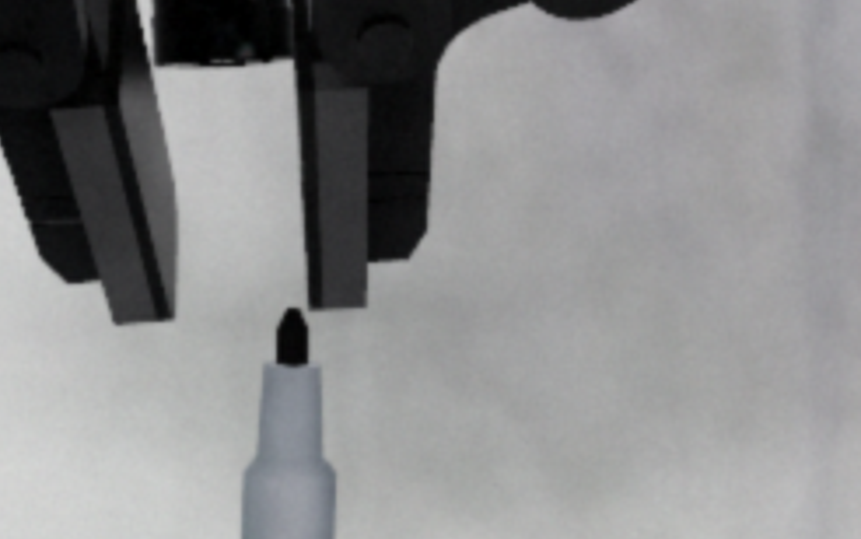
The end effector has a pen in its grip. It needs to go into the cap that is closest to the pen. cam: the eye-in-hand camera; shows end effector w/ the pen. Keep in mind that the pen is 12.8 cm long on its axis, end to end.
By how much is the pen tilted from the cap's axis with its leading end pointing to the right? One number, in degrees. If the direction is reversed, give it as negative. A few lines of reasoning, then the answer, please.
Leading end at (293, 308)
20 mm back along its center line: (289, 475)
If it were straight, that would be at (304, 474)
The difference has a component of 15.3 px to the left
At about 8.41 px/mm, that's 15.3 / 8.41 = 1.8 mm
Its rear end leans asin(1.8 / 20) = 5° that way, so its leading end points to the right
Final answer: 5
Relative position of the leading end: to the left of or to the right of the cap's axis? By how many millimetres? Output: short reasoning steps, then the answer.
Leading end at (293, 308), cap at (225, 64)
Gap along the axis ≈ 29.0 mm
Pushed straight in, it lands at (276, 60)
Its miss has a component of 51.9 px to the right
Scale that way ≈ 8.62 px/mm
Offset = 51.9 / 8.62 = 6.0 mm
Final answer: right, 6.0 mm
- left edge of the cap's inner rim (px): (174, 67)
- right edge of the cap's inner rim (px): (275, 60)
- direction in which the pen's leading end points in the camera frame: [0.02, -1.00, -0.06]
